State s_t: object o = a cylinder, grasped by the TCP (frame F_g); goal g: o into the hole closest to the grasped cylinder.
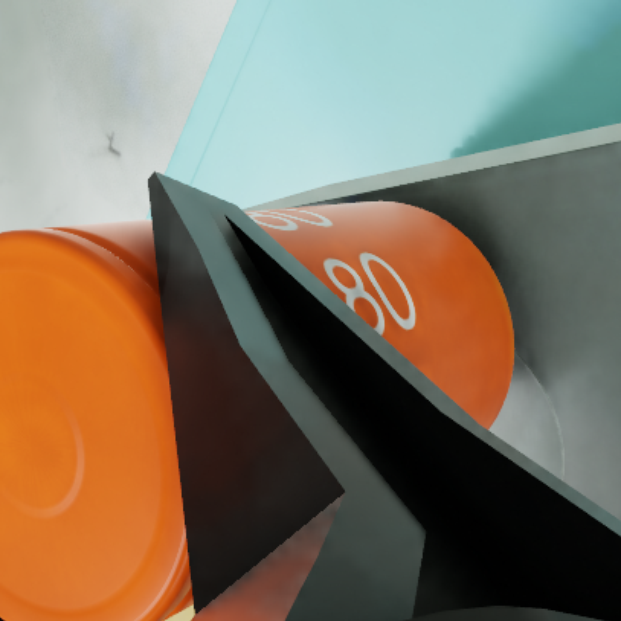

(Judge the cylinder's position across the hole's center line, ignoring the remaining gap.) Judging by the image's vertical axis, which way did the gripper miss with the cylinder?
Up
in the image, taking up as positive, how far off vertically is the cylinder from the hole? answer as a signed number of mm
+20 mm
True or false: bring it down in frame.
True
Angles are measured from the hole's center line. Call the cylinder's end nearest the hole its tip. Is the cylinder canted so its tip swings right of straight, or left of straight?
Right
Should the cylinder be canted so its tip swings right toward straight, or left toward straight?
Left
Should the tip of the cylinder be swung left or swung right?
It should be swung left.
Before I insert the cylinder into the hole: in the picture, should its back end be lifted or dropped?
Dropped
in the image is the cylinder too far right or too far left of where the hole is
too far left
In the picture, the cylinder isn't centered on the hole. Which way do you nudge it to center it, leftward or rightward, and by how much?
Rightward, 4 mm
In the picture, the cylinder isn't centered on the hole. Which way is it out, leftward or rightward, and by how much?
Leftward, 4 mm
